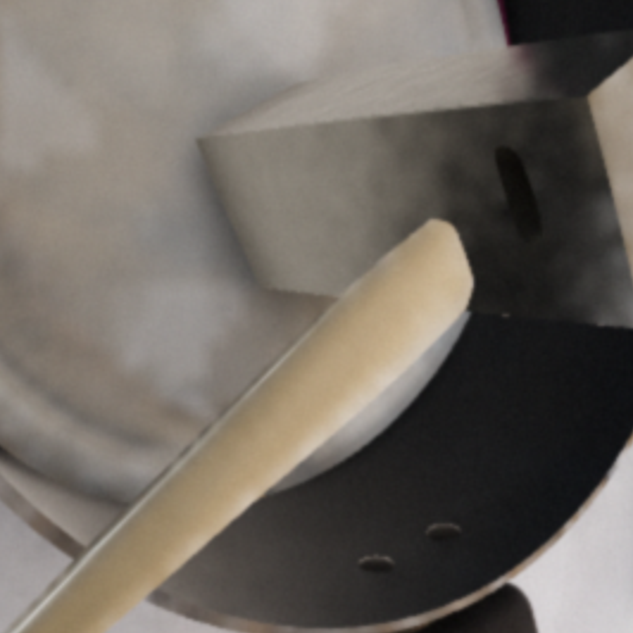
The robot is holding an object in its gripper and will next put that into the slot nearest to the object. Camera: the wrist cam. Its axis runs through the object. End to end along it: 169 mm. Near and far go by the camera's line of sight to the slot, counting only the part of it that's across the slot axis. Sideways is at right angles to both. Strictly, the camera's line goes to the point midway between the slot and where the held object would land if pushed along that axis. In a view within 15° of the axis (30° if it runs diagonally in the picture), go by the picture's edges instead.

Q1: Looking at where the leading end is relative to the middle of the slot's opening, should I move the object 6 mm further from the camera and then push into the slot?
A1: Yes. It's already straight, so go ahead.
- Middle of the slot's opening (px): (520, 196)
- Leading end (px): (460, 255)
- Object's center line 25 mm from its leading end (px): (344, 364)
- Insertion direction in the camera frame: [0.56, -0.49, 0.66]
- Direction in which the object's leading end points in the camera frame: [0.55, -0.50, 0.66]
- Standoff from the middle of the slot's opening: 23 mm
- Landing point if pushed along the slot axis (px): (540, 180)
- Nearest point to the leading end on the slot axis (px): (439, 270)
